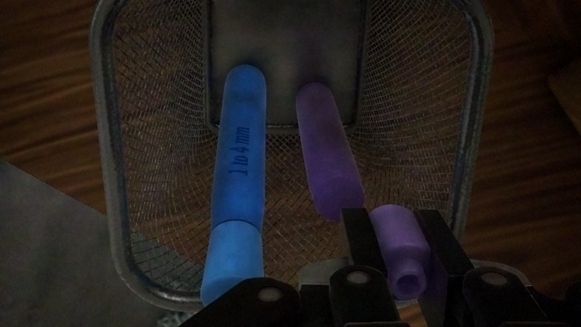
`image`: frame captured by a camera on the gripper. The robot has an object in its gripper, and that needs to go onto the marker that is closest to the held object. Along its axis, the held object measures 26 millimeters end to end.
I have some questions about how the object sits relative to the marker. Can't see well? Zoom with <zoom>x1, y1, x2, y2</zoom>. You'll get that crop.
<zoom>260, 87, 500, 327</zoom>
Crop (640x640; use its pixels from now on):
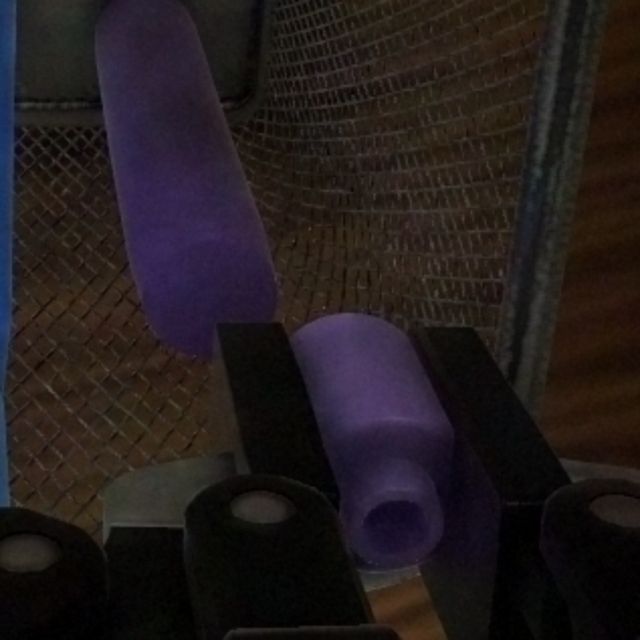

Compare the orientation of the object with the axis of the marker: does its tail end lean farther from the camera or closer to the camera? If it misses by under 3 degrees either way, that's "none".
none

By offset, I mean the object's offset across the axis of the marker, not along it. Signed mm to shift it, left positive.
11.8 mm

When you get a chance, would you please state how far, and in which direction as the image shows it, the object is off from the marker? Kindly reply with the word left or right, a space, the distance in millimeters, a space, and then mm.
right 11.8 mm
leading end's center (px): x=344, y=375
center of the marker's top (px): x=210, y=299
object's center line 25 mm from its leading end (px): x=391, y=523
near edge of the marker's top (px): x=193, y=240
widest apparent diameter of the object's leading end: 153 px
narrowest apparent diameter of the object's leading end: 127 px
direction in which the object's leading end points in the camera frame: [-0.02, -0.44, 0.90]
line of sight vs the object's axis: 34 degrees
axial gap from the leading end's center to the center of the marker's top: 18.1 mm
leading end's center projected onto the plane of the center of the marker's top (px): x=316, y=292
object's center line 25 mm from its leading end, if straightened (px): x=392, y=520
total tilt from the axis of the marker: 1 degree
